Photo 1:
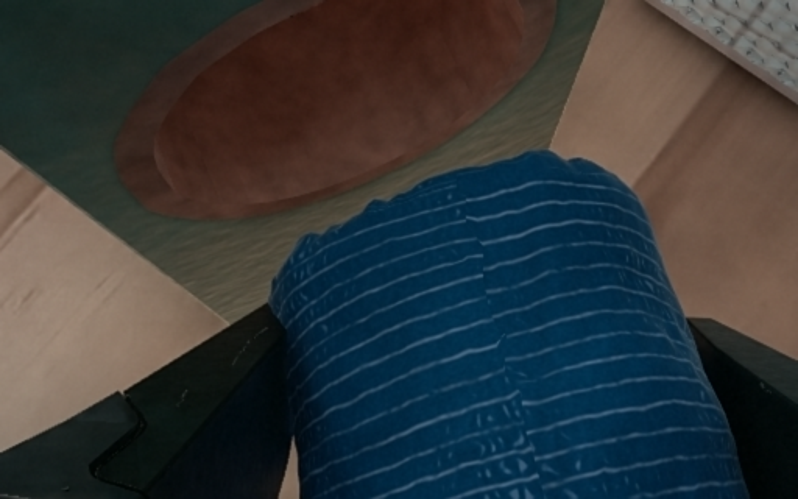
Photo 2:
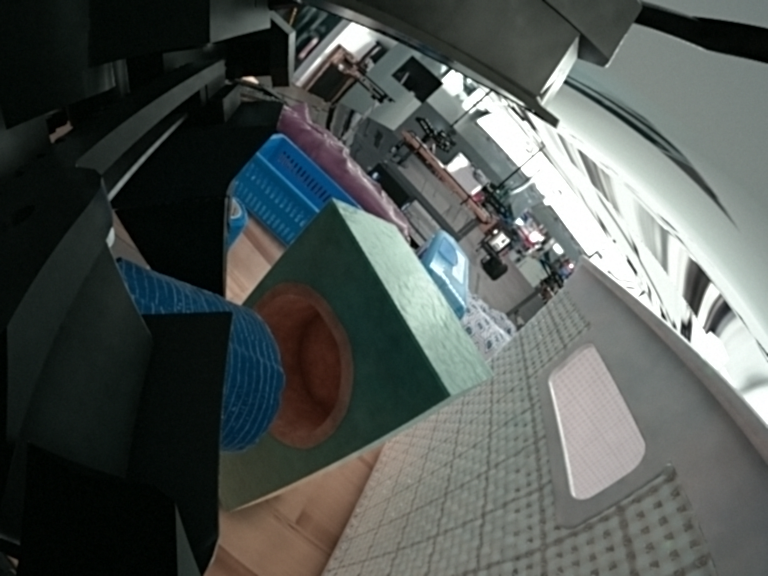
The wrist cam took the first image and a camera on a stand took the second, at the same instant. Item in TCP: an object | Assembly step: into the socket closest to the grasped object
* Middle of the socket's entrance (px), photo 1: (346, 106)
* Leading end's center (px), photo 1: (449, 244)
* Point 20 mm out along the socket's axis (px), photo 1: (402, 231)
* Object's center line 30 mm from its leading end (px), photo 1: (507, 468)
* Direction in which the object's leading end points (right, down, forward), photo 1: [-0.20, -0.89, 0.41]
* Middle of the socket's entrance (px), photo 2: (286, 365)
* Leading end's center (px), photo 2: (239, 382)
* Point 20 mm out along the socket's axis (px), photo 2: (244, 368)
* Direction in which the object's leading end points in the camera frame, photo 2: [0.52, 0.34, 0.79]
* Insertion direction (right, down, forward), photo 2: [0.55, 0.09, 0.83]
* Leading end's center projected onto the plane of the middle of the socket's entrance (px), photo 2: (291, 377)
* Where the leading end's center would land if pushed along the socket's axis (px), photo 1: (379, 93)
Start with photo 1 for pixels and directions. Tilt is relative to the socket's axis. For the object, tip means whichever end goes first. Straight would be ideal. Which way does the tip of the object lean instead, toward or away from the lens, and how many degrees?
Away from the lens, 10.4°
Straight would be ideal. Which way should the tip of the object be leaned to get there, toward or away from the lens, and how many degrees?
Toward the lens, 10.4°
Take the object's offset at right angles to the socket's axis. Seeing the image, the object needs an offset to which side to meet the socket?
The left
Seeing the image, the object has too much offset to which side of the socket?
The right
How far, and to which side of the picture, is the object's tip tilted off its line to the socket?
10.0° to the right
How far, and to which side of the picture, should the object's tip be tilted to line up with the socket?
10.0° to the left
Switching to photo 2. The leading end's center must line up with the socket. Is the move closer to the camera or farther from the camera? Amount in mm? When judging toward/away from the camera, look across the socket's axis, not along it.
Farther, 2 mm
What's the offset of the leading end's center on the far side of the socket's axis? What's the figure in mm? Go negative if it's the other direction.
-2
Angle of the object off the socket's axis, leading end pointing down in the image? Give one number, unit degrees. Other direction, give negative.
13.9
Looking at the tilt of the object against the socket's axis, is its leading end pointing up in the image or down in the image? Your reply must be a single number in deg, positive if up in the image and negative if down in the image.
-13.9
